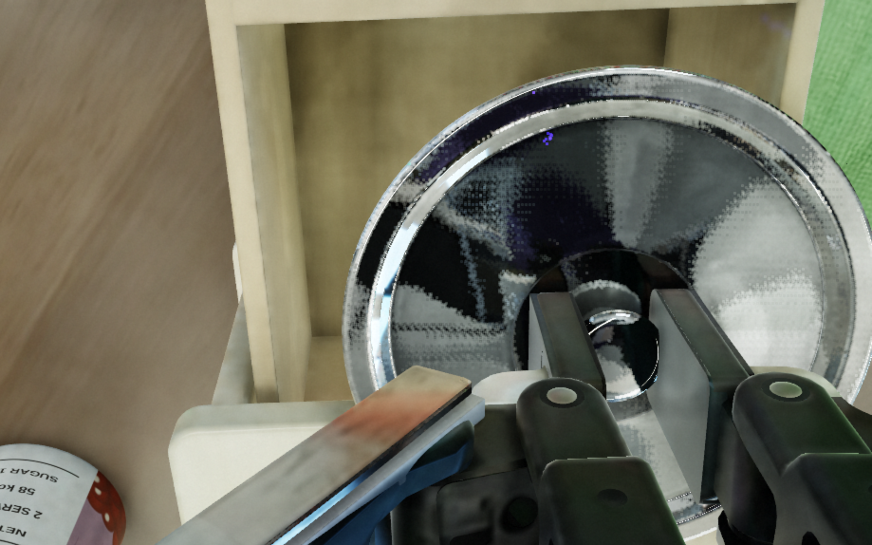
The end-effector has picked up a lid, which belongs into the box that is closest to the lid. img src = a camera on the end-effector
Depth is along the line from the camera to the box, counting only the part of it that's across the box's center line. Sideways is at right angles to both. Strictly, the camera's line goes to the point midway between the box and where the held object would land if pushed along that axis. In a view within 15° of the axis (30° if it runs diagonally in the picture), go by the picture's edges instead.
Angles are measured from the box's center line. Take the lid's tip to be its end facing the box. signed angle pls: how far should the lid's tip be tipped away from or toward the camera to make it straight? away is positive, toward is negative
-7.5°
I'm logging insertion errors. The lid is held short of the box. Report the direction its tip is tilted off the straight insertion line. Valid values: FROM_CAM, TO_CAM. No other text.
FROM_CAM
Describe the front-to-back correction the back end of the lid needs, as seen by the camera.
Leaning away from the camera
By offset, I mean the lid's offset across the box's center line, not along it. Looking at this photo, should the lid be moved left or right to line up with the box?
It should be moved left.
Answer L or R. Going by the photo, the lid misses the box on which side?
R
